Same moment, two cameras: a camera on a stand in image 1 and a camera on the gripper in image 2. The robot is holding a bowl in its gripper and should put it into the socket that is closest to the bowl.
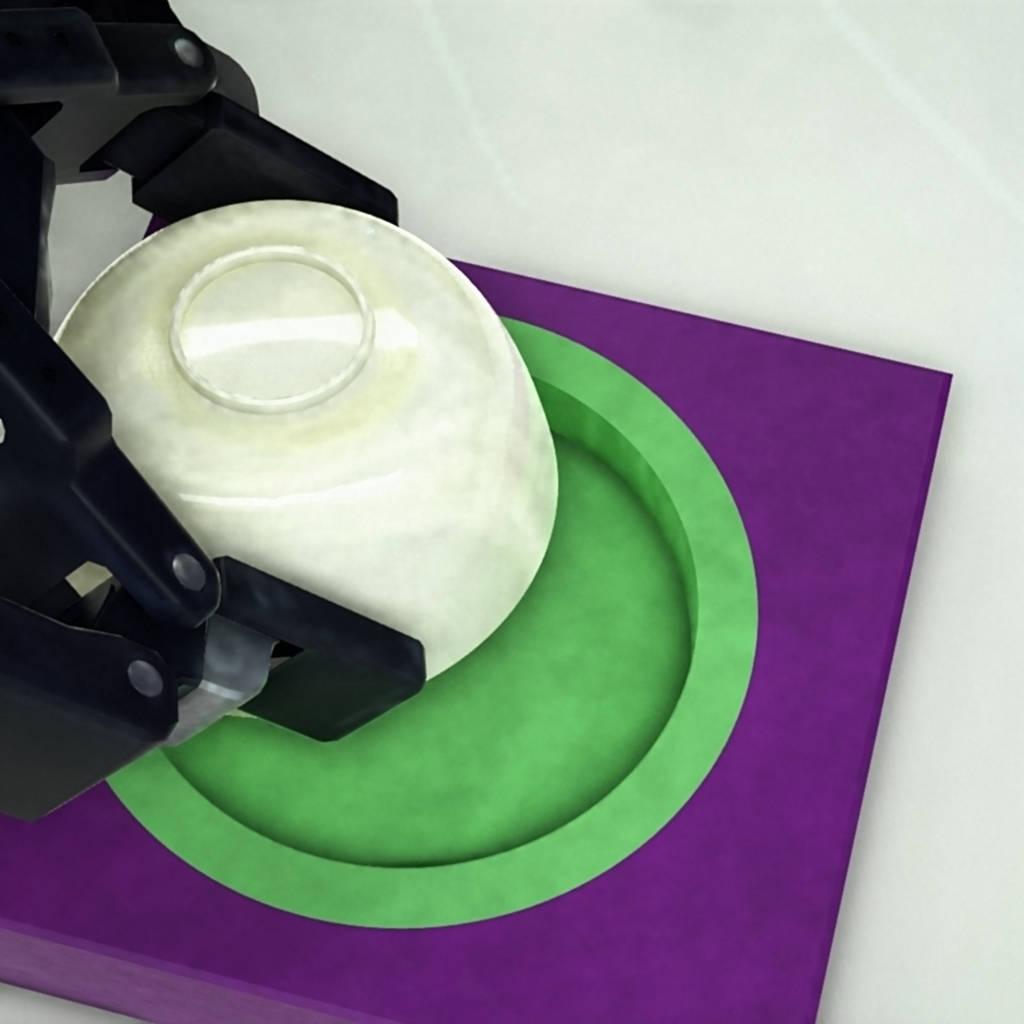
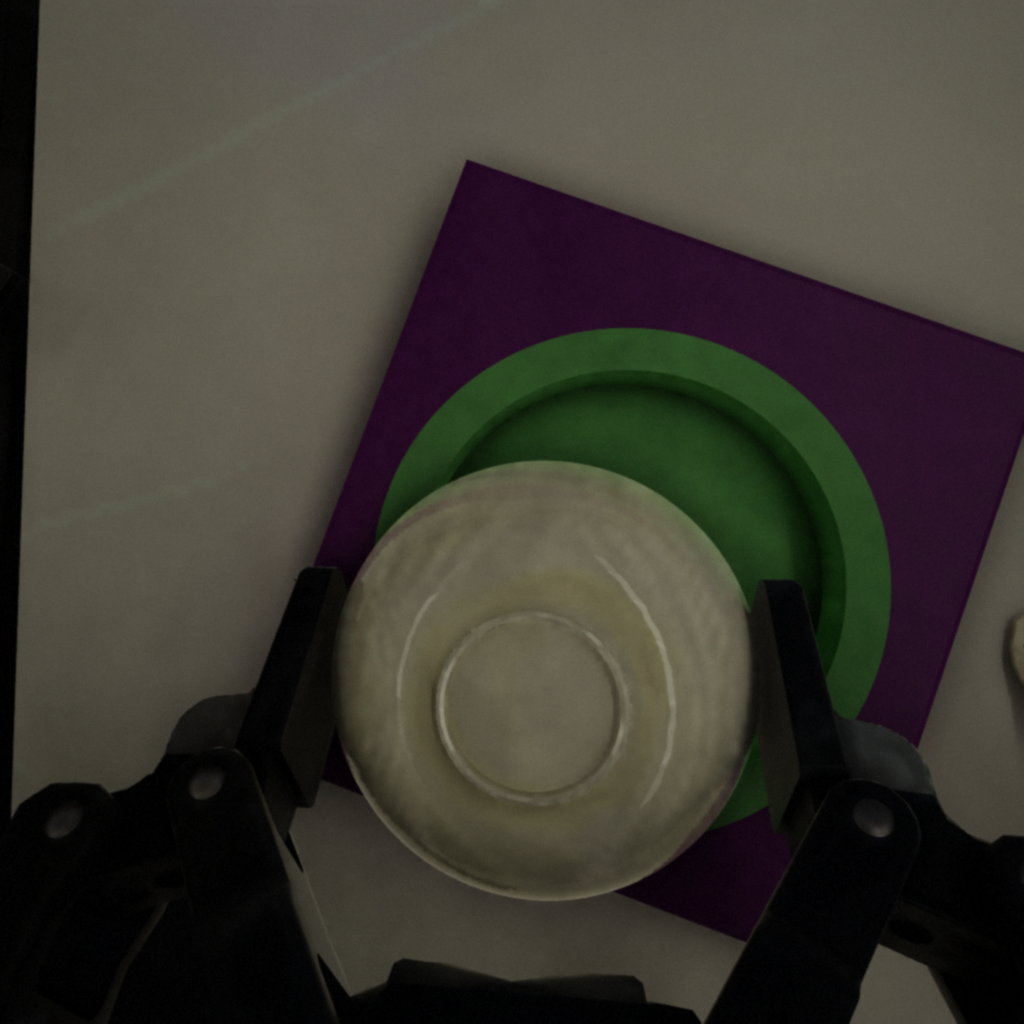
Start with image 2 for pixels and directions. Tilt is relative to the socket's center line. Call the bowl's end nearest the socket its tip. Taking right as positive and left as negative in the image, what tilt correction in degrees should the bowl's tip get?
-4°
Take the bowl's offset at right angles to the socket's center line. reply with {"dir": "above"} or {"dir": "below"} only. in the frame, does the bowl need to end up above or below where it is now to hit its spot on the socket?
{"dir": "above"}
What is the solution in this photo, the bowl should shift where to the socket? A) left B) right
B
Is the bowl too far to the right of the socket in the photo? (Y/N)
N
